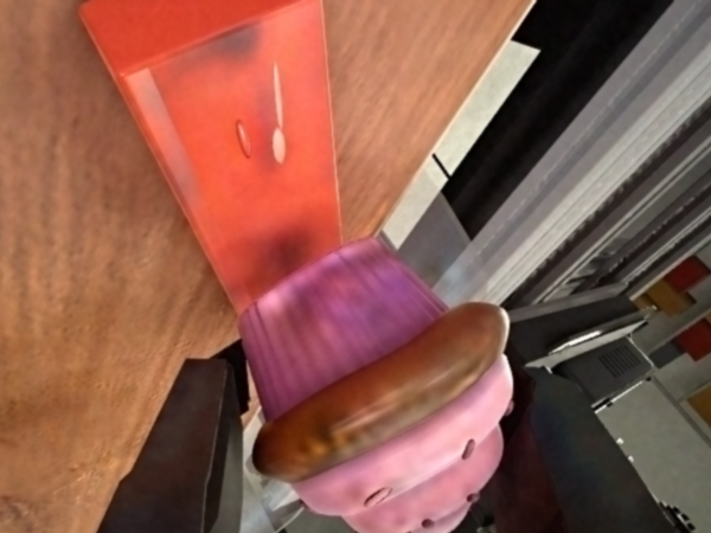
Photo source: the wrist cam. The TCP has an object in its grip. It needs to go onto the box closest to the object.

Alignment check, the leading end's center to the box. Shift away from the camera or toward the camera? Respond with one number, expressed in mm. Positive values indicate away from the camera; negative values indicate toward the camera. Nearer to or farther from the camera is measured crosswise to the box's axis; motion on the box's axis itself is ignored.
2.5
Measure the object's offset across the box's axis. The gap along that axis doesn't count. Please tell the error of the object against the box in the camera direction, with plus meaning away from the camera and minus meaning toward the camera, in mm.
-2.5 mm
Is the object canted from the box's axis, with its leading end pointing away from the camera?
no
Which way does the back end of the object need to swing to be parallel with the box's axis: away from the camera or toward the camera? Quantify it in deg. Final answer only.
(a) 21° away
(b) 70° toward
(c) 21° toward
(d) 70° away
c
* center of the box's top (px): (281, 244)
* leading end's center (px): (305, 278)
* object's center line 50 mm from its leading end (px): (443, 505)
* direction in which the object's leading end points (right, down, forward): [-0.52, -0.85, 0.00]
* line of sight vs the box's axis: 57°
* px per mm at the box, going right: 5.0
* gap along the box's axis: 10.7 mm
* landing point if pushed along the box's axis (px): (279, 237)
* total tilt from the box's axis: 21°
